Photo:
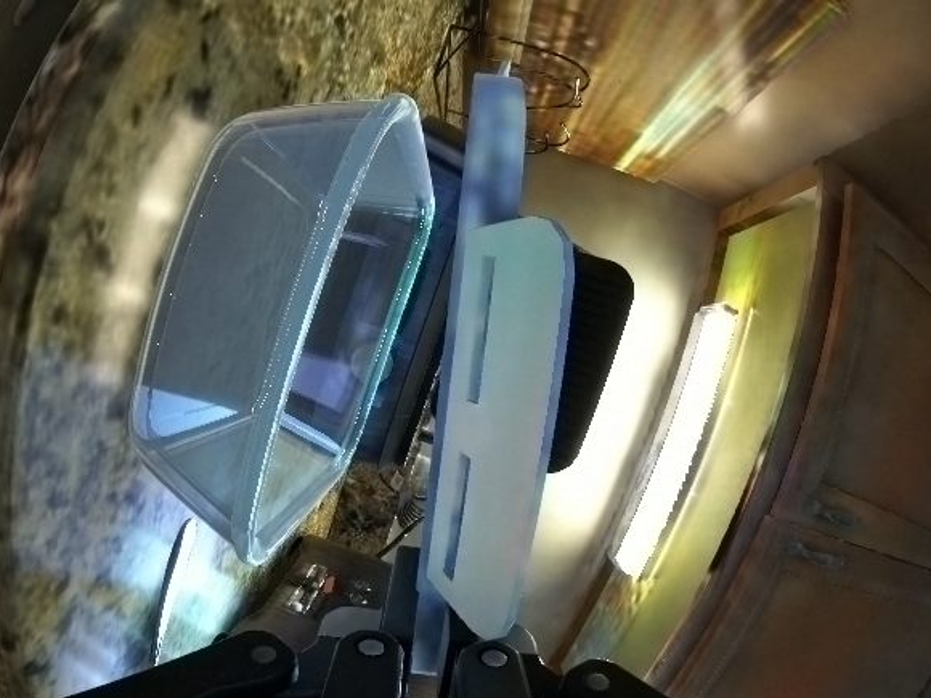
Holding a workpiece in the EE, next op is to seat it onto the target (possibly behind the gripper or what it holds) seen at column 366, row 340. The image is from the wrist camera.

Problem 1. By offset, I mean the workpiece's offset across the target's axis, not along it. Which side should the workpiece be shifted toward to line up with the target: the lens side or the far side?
the far side
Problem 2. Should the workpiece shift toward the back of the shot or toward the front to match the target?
Toward the back
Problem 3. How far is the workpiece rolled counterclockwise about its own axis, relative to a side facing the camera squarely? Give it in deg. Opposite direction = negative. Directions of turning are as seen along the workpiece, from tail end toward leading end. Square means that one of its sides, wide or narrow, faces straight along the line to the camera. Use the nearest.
6
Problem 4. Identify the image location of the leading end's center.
(445, 368)
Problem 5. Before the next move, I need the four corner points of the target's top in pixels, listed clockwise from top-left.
(411, 56), (438, 213), (352, 466), (234, 602)
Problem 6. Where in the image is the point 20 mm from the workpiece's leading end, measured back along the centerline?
(497, 375)
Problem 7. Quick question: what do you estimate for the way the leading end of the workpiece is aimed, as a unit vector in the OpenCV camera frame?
[-0.99, -0.12, 0.04]
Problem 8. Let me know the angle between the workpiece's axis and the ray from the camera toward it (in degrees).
90 degrees
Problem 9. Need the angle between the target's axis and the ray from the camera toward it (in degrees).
79 degrees
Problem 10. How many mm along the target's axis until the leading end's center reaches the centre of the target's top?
35.4 mm
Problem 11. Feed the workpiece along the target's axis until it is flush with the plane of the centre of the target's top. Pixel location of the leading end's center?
(358, 338)
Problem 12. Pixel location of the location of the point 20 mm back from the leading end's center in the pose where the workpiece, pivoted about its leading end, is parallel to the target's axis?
(494, 386)
